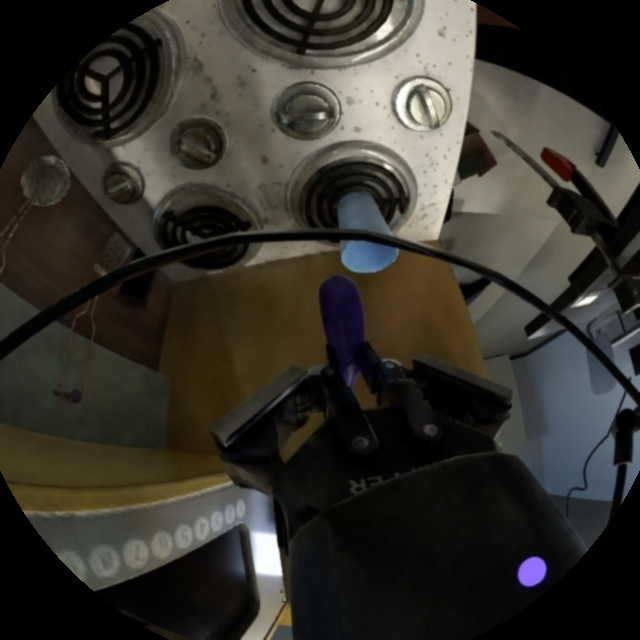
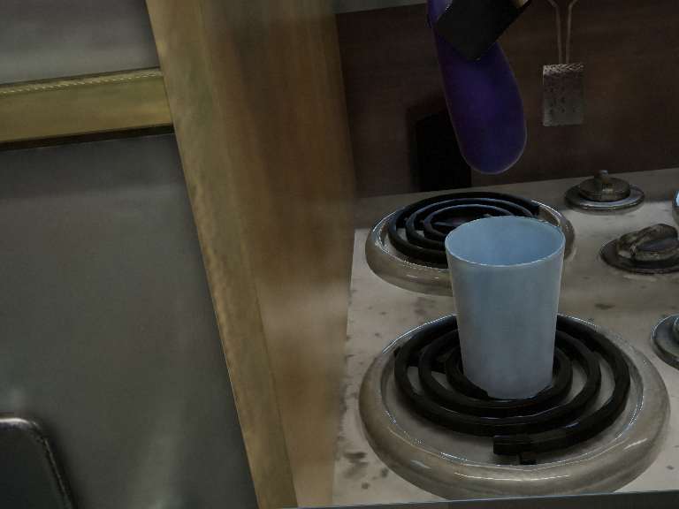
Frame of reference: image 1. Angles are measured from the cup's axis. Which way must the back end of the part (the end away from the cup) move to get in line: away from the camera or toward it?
Toward it
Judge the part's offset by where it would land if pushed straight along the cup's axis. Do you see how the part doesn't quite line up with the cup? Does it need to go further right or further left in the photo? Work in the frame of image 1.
It needs to go further right.
